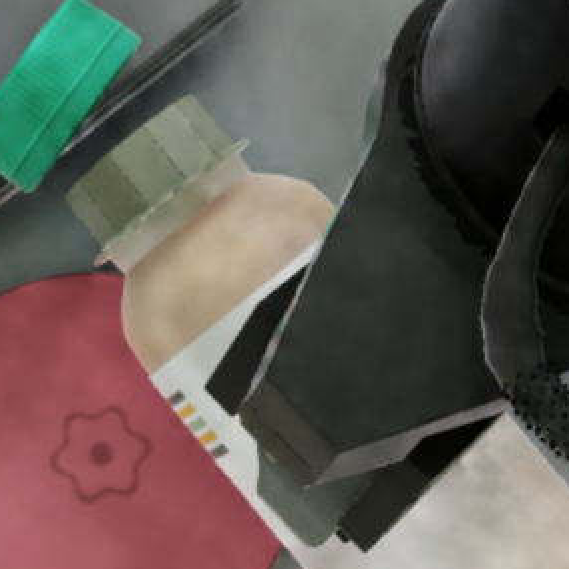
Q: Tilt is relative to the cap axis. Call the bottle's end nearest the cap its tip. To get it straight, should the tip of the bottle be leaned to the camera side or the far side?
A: Lean it 5.6° to the camera side.
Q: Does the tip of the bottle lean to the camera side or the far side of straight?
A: It leans to the far side, by 5.6°.
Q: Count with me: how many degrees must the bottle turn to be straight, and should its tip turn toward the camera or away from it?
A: 5.6 degrees, toward the camera.
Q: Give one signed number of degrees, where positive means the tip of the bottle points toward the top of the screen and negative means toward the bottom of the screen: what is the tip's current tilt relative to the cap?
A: 14.5
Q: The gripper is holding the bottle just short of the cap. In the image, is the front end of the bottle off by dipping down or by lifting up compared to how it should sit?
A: up
